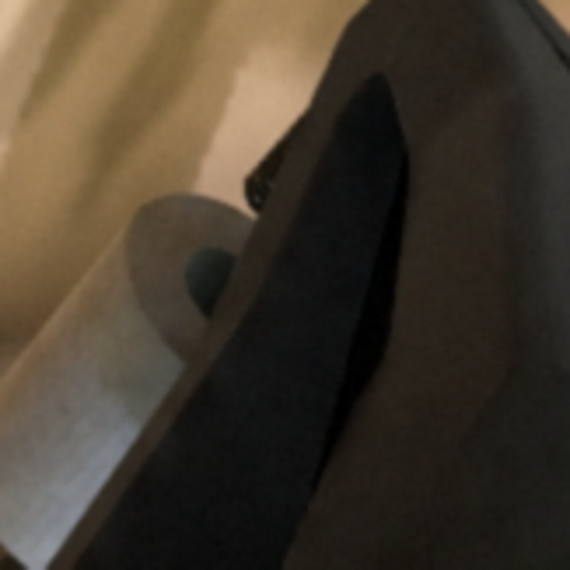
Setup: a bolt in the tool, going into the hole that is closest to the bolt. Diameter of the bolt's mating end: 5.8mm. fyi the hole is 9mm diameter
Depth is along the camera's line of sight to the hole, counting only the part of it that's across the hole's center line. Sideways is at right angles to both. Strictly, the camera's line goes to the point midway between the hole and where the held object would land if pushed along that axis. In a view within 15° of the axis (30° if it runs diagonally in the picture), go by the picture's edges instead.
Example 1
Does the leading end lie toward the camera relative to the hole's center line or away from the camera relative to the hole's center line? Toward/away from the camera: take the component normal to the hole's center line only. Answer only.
Away
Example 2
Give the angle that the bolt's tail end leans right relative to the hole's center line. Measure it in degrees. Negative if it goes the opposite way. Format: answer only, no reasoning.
1
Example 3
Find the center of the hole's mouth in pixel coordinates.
[229, 292]
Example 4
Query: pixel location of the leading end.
[267, 203]
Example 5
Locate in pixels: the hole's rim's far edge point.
[251, 267]
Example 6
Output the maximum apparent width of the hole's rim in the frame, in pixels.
109 px
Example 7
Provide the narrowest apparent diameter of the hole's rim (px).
68 px
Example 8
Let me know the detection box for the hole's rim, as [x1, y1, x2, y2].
[184, 248, 273, 338]
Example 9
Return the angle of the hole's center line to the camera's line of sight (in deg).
51 deg
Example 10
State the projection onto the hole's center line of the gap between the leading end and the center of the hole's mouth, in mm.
5 mm
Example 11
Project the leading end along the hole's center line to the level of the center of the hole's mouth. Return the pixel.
[237, 237]
